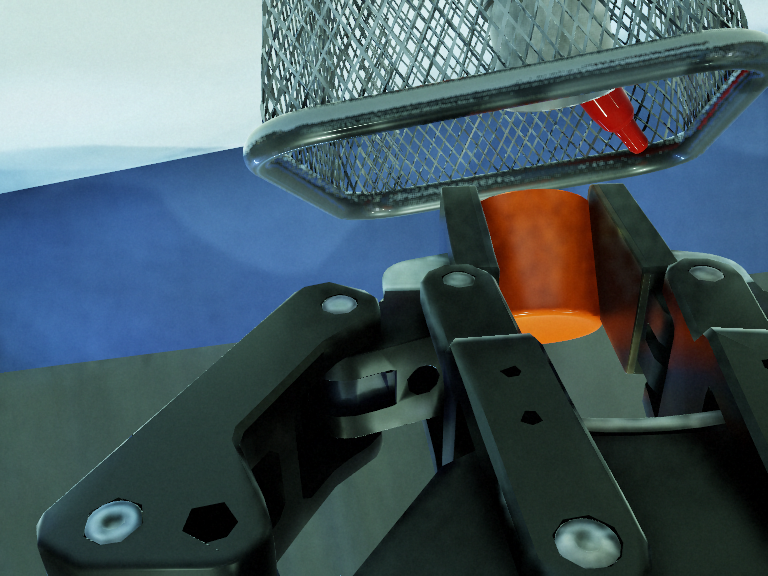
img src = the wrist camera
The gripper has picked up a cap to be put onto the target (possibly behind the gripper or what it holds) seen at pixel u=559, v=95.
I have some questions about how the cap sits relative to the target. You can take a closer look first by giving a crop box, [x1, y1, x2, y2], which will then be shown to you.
[350, 10, 720, 380]
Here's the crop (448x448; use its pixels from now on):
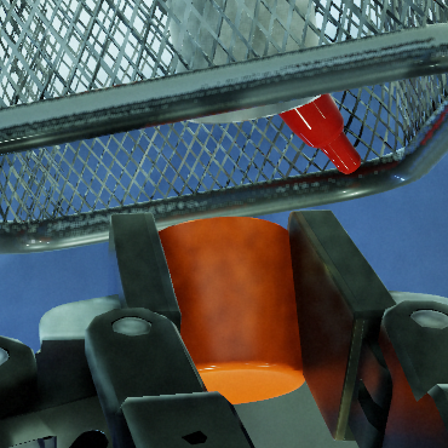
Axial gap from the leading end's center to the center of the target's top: 22 mm
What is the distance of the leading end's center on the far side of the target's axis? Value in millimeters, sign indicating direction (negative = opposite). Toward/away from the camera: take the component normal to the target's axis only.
+7
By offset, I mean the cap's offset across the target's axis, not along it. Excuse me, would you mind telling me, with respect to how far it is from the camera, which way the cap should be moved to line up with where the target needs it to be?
Nearer the camera
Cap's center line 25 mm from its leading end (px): (224, 387)
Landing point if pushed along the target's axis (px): (193, 125)
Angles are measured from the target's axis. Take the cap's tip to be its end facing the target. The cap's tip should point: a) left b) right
a
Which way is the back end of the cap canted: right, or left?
It's canted left.
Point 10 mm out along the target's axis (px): (262, 162)
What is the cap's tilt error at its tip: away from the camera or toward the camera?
The tip is off by 15° away from the camera.
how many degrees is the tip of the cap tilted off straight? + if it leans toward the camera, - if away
-15°
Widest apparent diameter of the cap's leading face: 158 px
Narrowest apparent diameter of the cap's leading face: 58 px
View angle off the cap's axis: 68°
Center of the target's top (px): (253, 103)
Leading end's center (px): (212, 248)
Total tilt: 15°
